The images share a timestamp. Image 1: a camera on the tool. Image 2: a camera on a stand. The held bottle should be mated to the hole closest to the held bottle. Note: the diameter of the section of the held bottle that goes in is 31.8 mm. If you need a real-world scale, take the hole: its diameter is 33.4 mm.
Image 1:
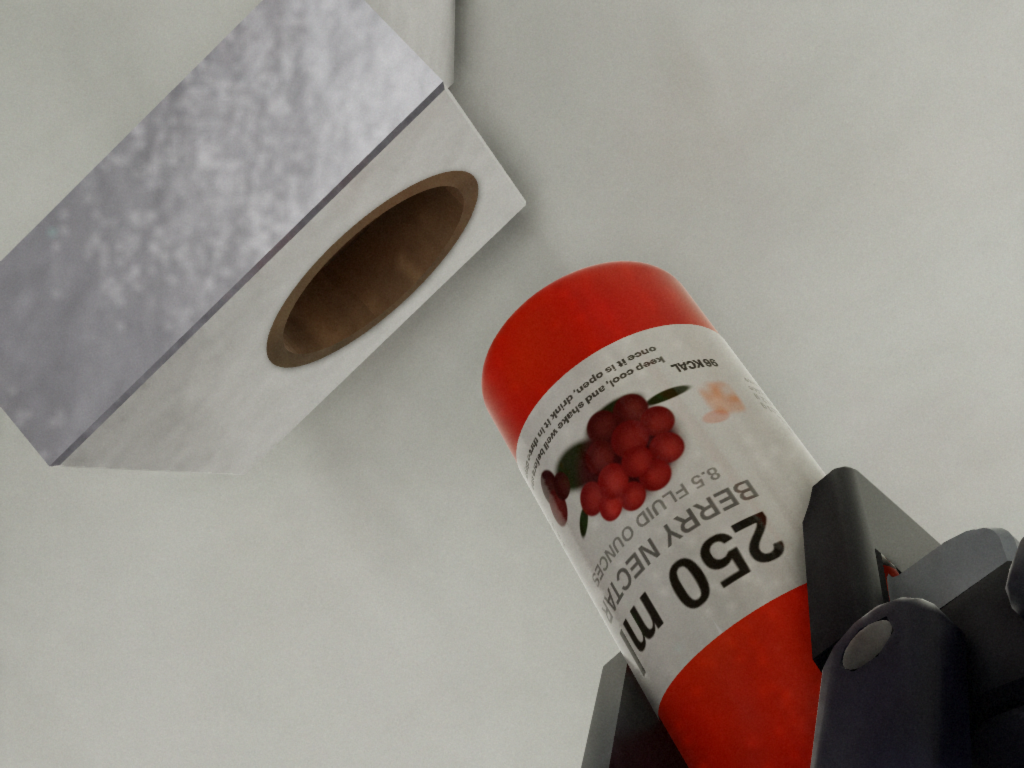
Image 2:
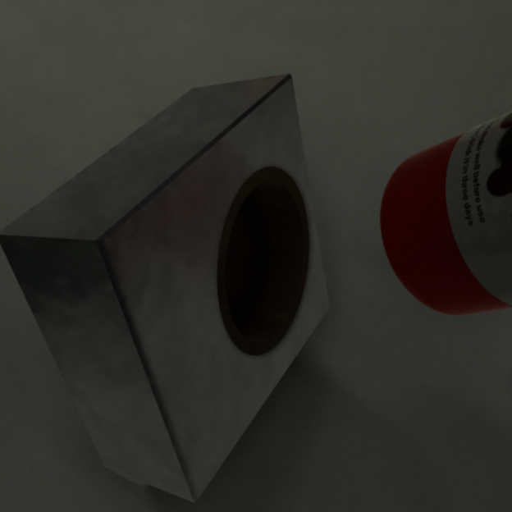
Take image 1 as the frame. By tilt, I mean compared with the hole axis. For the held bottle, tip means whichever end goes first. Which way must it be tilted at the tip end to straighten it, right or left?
left

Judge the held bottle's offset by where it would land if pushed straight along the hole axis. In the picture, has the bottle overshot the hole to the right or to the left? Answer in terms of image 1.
It has overshot to the right.

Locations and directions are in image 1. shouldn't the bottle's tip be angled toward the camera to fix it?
yes

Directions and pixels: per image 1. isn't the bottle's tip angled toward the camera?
no

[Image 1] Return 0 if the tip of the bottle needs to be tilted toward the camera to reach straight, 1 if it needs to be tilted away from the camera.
0
